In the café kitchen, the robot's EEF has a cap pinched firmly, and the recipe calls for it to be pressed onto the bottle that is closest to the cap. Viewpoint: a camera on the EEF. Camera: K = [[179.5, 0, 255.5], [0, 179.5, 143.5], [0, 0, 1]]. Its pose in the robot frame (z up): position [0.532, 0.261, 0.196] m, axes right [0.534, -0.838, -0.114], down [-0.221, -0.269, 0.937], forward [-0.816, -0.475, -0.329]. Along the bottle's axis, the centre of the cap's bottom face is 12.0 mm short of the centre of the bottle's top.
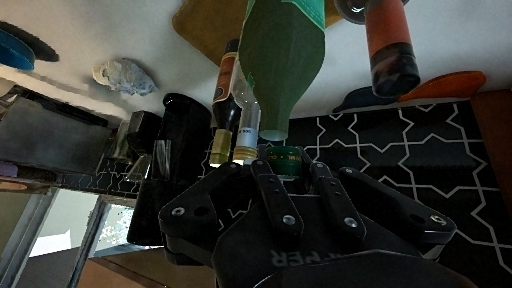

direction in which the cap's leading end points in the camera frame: [0.04, -0.96, 0.26]
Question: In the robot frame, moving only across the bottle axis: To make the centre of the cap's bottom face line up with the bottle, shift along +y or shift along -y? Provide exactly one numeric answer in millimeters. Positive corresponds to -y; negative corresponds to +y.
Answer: -8
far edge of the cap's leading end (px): (281, 153)
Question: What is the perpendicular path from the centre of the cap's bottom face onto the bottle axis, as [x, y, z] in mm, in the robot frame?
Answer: [-4.3, 8.1, 0.0]
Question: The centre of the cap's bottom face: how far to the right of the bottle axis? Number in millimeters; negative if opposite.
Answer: 9
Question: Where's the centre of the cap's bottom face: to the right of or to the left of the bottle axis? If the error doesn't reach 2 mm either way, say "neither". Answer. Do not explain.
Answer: right
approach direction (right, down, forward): [0.11, -0.94, 0.33]
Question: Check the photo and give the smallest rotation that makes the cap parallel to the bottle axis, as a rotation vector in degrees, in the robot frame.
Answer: [-6, 1, 0]
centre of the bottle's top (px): (273, 135)
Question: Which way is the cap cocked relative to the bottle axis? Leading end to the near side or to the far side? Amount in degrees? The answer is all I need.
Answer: near side, 4°
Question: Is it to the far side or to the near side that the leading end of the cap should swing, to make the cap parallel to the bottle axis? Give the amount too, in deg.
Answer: far side, 4°
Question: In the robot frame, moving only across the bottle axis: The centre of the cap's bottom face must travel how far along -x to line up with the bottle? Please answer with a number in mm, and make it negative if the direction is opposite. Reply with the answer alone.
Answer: 4
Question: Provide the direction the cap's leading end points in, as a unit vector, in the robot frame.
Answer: [0.02, 0.10, -0.99]
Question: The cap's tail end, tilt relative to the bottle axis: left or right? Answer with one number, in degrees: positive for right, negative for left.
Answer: 4
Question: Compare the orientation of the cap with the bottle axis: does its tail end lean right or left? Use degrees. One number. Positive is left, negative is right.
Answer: -4
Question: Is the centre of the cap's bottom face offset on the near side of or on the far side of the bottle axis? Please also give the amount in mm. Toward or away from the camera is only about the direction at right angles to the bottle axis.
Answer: Can't tell exactly from this view: probably between 5 mm to the near side and 5 mm to the far side. A closer look or another angle would help.
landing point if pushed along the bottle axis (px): (283, 137)
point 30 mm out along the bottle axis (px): (270, 169)
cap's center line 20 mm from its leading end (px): (282, 173)
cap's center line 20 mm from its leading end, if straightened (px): (281, 173)
